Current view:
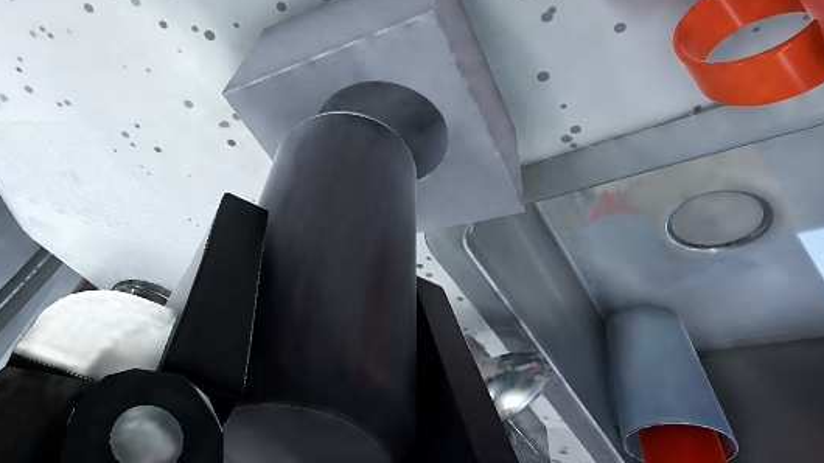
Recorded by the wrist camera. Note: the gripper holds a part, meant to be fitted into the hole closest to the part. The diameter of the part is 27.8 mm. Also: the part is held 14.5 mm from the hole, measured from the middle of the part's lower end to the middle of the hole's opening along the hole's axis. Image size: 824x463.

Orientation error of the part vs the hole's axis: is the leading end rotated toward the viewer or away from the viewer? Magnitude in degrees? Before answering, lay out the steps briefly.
If it were straight, the part would be seen about 43° from end-on
It's seen about 39° from end-on
Its rear end leans 43 - 39 = 4° toward the viewer, so its leading end points away from the viewer
So: Away, 4 deg
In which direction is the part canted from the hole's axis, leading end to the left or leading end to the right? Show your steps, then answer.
Leading end at (347, 159)
50 mm back along its center line: (301, 412)
If it were straight, that would be at (275, 419)
The difference has a component of 24.0 px to the right
At about 8.0 px/mm, that's 24.0 / 8.0 = 3.0 mm
Its rear end leans asin(3.0 / 50) = 3° that way, so its leading end points to the left
So: Left
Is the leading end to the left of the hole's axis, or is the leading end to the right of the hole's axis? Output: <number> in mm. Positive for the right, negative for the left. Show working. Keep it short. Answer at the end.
Leading end at (347, 159), hole at (380, 137)
Gap along the axis ≈ 14.5 mm
Pushed straight in, it lands at (358, 116)
Its miss has a component of 26.3 px to the left
Scale that way ≈ 4.41 px/mm
Offset = 26.3 / 4.41 = 6.0 mm
So: -6.0
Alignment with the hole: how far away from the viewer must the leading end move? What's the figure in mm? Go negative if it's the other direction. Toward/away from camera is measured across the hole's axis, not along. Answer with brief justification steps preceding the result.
Leading end at (347, 159), hole at (380, 137)
Gap along the axis ≈ 14.5 mm
Pushed straight in, it lands at (358, 116)
Its miss has a component of 14.7 px toward the viewer
Scale that way ≈ 3.41 px/mm
Offset = 14.7 / 3.41 = 4.3 mm
So: +4.3
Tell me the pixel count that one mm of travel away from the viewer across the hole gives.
3.3
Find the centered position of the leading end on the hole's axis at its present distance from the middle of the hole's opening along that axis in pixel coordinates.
(371, 180)
